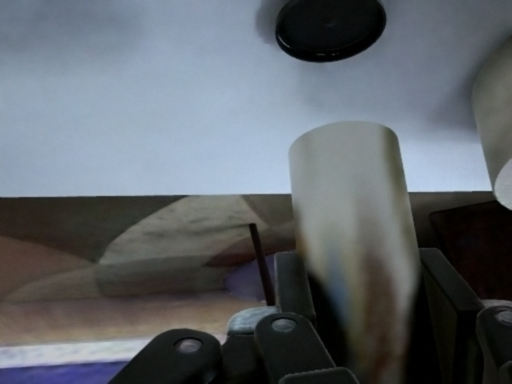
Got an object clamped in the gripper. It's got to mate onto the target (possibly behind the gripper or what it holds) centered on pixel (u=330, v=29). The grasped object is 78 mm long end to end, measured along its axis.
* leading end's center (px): [342, 150]
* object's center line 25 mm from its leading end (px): [353, 231]
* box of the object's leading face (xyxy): [287, 120, 398, 175]
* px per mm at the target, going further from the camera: 2.1
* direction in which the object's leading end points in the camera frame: [-0.06, -0.90, 0.43]
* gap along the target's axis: 35.1 mm
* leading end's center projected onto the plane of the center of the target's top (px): [327, 50]
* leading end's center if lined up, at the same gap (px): [346, 133]
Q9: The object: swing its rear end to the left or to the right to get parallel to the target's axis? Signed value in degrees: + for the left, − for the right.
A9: -1
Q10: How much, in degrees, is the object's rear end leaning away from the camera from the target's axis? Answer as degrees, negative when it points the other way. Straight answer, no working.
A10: -2
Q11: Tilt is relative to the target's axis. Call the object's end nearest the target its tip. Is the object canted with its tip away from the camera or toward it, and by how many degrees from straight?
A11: Tip away from the camera, 2°
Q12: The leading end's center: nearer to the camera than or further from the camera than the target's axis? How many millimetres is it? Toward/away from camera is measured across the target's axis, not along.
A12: further, 9.8 mm
